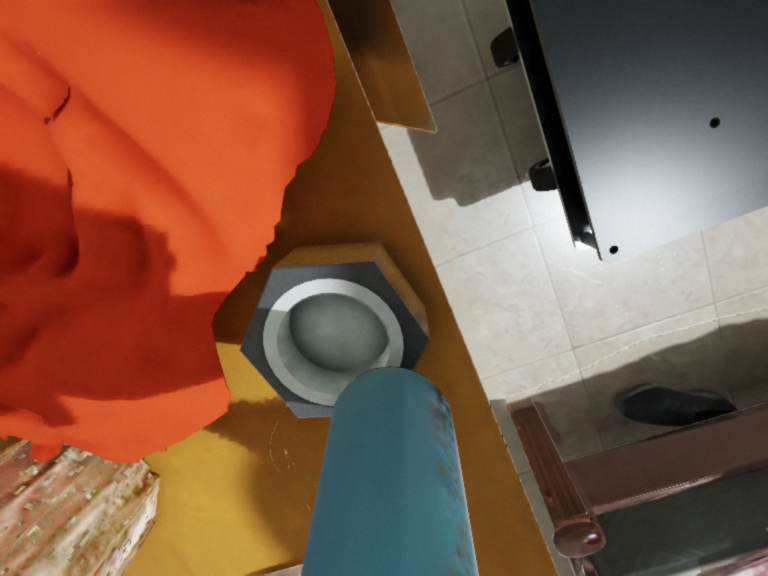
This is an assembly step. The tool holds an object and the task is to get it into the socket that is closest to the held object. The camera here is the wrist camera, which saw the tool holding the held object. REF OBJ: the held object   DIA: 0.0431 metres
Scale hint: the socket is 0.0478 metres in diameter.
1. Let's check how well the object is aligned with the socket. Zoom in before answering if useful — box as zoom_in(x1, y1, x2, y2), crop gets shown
zoom_in(170, 126, 620, 576)
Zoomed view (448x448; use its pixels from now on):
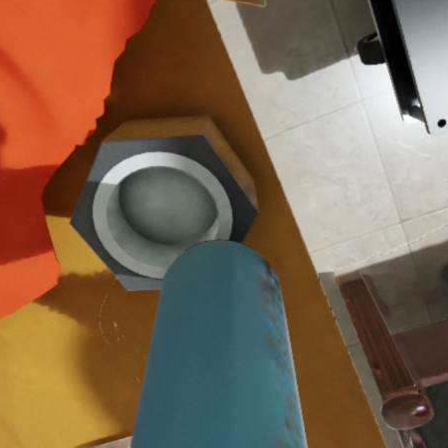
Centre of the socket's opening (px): (162, 219)
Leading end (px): (220, 280)
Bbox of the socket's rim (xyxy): [106, 166, 218, 267]
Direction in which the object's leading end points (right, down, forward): [0.03, -0.42, 0.91]
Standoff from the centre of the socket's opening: 23.2 mm
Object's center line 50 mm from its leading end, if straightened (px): (215, 399)
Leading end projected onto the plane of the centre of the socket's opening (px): (222, 248)

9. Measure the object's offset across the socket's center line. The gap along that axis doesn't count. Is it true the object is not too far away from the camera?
No

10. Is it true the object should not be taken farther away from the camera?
Yes

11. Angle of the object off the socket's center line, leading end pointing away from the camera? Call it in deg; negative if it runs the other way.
-5.9

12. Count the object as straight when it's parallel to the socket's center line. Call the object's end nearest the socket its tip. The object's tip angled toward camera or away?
toward

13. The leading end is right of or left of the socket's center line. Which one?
Right

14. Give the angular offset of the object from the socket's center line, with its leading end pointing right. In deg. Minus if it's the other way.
-2.0
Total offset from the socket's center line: 28.9 mm
